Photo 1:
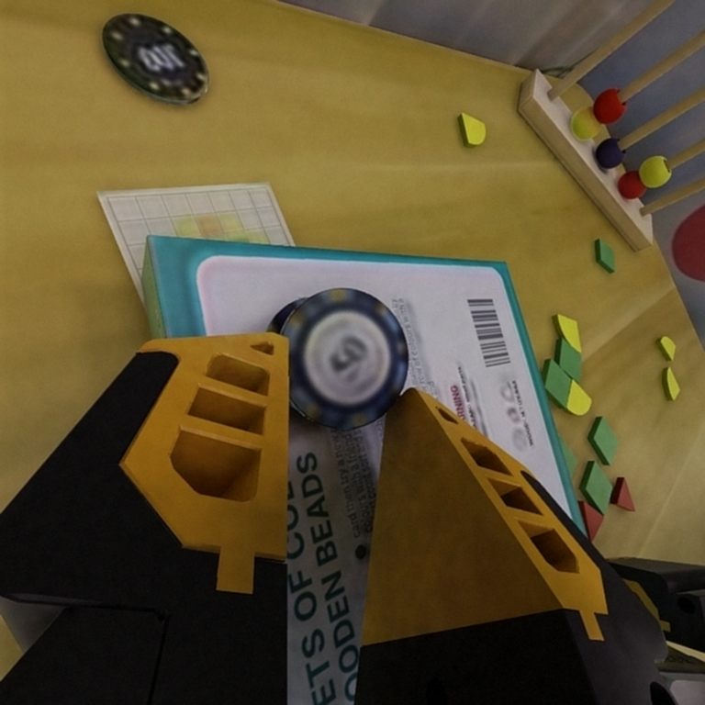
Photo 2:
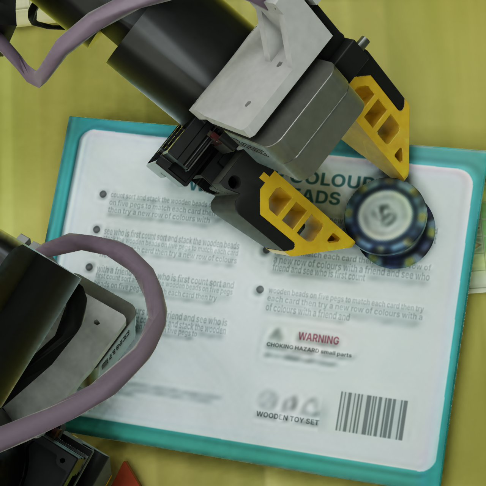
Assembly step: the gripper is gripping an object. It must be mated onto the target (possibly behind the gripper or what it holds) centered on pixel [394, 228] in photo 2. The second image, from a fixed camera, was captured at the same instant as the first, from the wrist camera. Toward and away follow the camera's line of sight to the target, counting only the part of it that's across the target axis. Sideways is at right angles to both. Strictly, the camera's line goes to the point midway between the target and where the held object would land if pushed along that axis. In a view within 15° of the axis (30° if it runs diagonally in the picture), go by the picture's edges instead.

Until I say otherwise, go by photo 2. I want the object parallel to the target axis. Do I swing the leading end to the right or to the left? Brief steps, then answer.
Leading end at [385, 217]
10 mm back along its center line: [382, 209]
If it were straight, that would be at [385, 213]
The difference has a component of 2.8 px to the left
At about 2.12 px/mm, that's 2.8 / 2.12 = 1.3 mm
Its back end leans asin(1.3 / 10) = 7° that way, so its leading end points to the right
Answer: Left

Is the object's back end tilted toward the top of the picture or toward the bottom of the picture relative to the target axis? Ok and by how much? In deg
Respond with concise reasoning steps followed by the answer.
Leading end at [385, 217]
10 mm back along its center line: [382, 209]
If it were straight, that would be at [385, 213]
The difference has a component of 4.2 px toward the top of the picture
At about 2.06 px/mm, that's 4.2 / 2.06 = 2.0 mm
Its back end leans asin(2.0 / 10) = 12° that way, so its leading end points toward the bottom of the picture
Answer: Up, 12 degrees

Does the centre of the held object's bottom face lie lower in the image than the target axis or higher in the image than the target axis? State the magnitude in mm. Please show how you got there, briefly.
Leading end at [385, 217], target at [394, 228]
Gap along the axis ≈ 14.6 mm
Pushed straight on, it lands at [386, 222]
Its miss has a component of 5.9 px toward the top of the picture
Scale that way ≈ 1.97 px/mm
Offset = 5.9 / 1.97 = 3.0 mm
Answer: Higher, 3.0 mm

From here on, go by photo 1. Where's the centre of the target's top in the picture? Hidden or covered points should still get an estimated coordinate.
[324, 354]

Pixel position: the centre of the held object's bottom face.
[344, 358]

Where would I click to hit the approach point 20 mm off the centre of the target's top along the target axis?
[357, 337]

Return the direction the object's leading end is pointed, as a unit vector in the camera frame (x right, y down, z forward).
[-0.39, 0.05, 0.92]

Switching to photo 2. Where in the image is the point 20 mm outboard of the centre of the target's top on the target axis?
[394, 221]

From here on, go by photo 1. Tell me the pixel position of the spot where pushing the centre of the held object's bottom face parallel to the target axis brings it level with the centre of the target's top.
[321, 368]

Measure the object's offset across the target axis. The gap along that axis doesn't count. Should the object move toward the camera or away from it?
away

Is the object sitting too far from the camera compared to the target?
No

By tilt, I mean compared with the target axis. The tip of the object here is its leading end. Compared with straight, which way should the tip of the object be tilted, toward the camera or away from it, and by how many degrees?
Toward the camera, 12°

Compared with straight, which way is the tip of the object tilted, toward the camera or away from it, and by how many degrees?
Away from the camera, 12°
